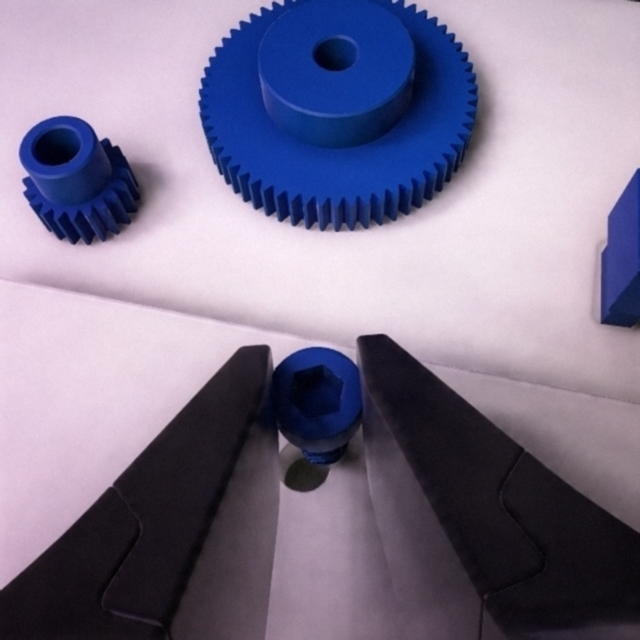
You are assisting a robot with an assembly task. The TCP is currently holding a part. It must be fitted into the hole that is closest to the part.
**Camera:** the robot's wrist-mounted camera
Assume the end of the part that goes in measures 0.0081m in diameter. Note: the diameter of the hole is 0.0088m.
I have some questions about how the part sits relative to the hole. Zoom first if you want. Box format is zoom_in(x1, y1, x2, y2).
zoom_in(260, 370, 410, 520)
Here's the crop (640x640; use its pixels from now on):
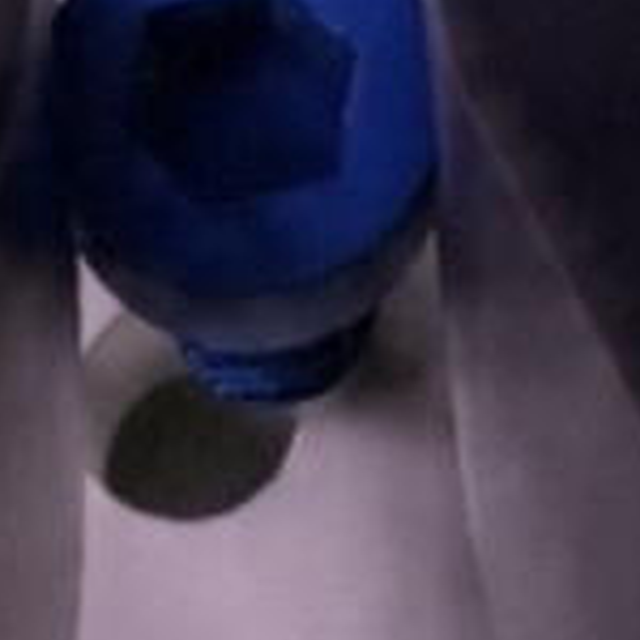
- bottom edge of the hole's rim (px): (185, 519)
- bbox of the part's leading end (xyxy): [169, 203, 375, 407]
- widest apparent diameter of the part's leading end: 209 px
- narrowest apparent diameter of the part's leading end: 203 px
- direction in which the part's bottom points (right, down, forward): [0.04, 0.39, 0.92]

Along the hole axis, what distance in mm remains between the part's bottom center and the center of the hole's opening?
Can't tell exactly from nearly end-on: about 0 to 12 mm. A look from the side would help.
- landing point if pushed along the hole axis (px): (275, 324)
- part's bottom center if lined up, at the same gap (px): (181, 384)

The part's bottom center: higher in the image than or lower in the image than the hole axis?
higher

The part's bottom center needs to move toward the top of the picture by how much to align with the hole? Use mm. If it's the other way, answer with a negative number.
-3

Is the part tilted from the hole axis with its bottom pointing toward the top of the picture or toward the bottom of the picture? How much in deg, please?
1° up

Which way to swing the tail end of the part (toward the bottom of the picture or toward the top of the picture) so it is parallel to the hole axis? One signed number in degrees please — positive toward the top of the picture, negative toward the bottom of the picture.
+1

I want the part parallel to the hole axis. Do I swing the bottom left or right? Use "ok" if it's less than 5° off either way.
ok
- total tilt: 1°
